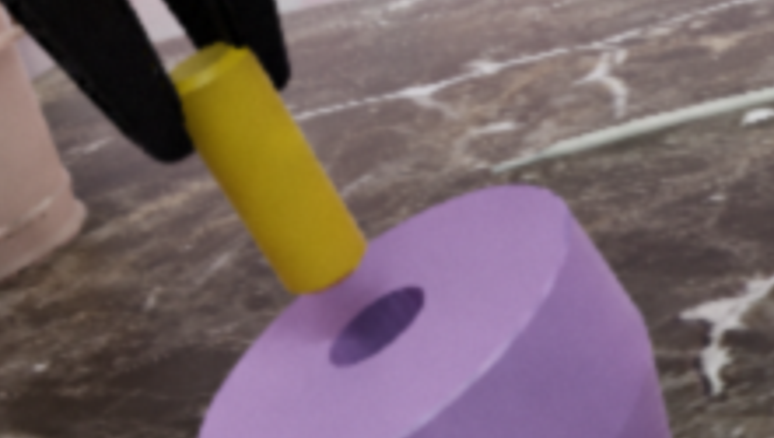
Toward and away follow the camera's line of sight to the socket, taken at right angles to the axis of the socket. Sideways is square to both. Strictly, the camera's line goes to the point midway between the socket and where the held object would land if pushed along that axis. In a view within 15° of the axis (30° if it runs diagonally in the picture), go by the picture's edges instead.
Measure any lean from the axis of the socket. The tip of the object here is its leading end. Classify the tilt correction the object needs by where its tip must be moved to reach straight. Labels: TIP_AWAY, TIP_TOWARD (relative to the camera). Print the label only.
TIP_TOWARD
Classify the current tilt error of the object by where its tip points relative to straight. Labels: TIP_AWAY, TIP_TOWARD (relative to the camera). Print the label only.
TIP_AWAY
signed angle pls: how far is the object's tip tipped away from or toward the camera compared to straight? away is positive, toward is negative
+5°
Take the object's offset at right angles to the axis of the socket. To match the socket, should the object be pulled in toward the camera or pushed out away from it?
Pulled in
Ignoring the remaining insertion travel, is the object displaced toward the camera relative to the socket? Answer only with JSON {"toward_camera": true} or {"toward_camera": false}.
{"toward_camera": false}
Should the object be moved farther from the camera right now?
No
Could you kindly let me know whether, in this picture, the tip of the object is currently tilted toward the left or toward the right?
The tip is tilted toward the left.
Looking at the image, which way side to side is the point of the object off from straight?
Left
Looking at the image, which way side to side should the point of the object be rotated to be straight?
Right
